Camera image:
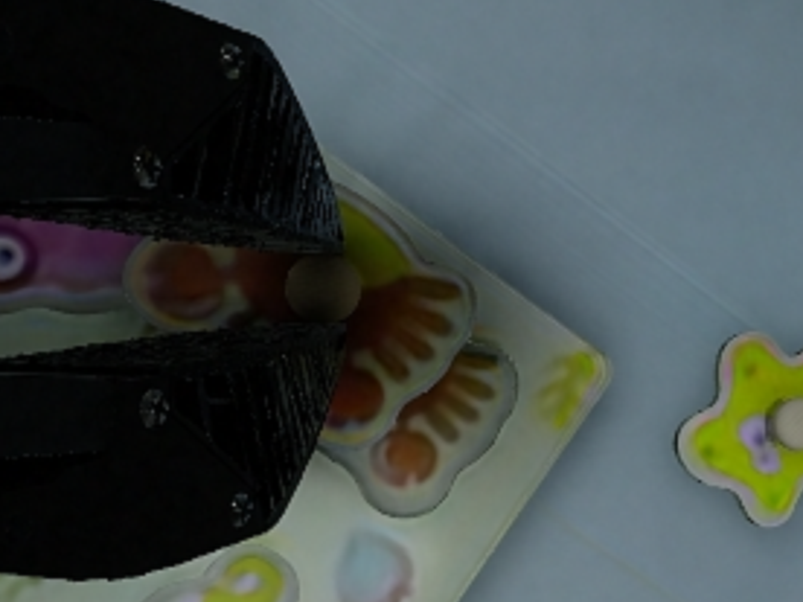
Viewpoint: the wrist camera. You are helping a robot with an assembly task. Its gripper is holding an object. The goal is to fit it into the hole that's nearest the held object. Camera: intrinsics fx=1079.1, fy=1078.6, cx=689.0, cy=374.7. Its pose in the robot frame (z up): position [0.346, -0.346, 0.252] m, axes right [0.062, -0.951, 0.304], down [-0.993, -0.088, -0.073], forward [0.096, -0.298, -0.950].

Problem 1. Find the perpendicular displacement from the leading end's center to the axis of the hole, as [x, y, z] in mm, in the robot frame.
[-13.4, -13.0, 0.0]
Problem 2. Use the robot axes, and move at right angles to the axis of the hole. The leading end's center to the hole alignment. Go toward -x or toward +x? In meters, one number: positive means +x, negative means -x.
-0.0134
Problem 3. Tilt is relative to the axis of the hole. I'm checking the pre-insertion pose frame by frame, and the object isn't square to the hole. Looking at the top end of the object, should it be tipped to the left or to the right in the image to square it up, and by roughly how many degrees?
To the left, about 4.1°
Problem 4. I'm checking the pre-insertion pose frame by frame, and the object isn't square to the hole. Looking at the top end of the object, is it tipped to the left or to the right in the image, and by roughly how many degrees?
To the right, about 4.1°
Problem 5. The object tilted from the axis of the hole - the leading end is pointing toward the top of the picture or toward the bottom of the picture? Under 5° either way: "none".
Up
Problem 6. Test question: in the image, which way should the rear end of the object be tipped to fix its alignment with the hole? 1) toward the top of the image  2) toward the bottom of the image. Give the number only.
1
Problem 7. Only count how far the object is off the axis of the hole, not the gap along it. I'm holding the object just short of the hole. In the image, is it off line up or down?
up
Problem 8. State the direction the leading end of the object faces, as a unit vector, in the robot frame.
[0.16, 0.08, -0.98]
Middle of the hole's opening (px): (369,377)
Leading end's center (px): (308,293)
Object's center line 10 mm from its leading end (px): (310,294)
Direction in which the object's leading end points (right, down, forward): [-0.37, -0.09, 0.93]
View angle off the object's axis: 2.5°
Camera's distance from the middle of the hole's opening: 24.6 cm
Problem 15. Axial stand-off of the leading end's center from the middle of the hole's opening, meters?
Can't tell exactly from nearly end-on: roughly 0.0180 to 0.0430 m. A side view would help.
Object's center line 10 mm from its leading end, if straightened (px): (306,285)
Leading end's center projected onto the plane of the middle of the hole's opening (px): (312,310)
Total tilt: 10.1°
